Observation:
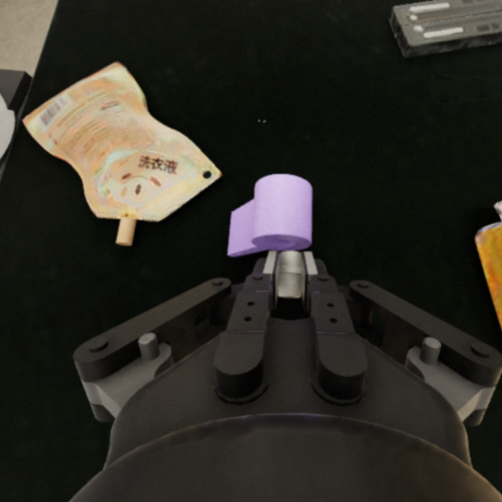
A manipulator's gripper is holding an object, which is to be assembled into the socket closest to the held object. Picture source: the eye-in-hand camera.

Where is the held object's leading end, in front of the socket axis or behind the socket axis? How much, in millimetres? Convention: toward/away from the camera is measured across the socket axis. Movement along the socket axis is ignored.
Can't tell exactly from this view: probably between 7.0 mm in front and 5.0 mm behind. I'd look again from closer, or from another side.
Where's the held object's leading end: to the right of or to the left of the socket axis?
Right
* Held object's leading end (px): (290, 253)
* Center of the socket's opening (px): (281, 243)
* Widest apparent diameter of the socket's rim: 29 px
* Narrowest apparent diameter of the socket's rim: 8 px
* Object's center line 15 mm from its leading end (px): (290, 274)
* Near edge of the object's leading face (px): (291, 250)
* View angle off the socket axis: 74°
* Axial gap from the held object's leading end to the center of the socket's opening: 6.2 mm
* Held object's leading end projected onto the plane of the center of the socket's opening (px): (291, 244)
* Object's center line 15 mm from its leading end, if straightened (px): (290, 274)
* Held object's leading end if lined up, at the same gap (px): (281, 252)
